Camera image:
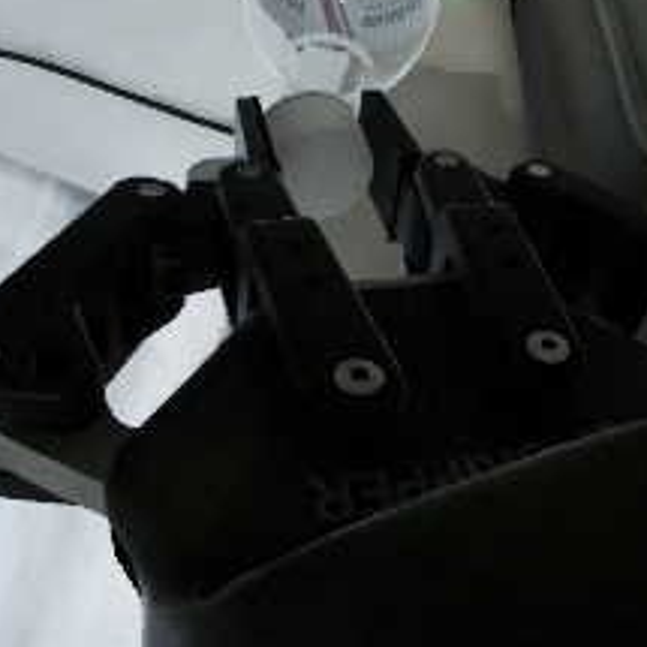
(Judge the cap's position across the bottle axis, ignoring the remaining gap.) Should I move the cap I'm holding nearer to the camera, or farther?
I should move it farther.

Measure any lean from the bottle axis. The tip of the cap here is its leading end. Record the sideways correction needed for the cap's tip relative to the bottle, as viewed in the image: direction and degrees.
Right, 17°

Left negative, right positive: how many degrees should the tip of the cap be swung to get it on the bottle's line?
17°

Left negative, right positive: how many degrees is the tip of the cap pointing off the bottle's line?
-17°

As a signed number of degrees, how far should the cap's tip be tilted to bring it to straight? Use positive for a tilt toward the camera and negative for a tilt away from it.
+22°

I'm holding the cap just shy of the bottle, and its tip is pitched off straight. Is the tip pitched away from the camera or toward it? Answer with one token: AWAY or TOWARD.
AWAY

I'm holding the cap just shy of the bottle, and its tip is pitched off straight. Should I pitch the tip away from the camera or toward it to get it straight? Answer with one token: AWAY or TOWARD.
TOWARD
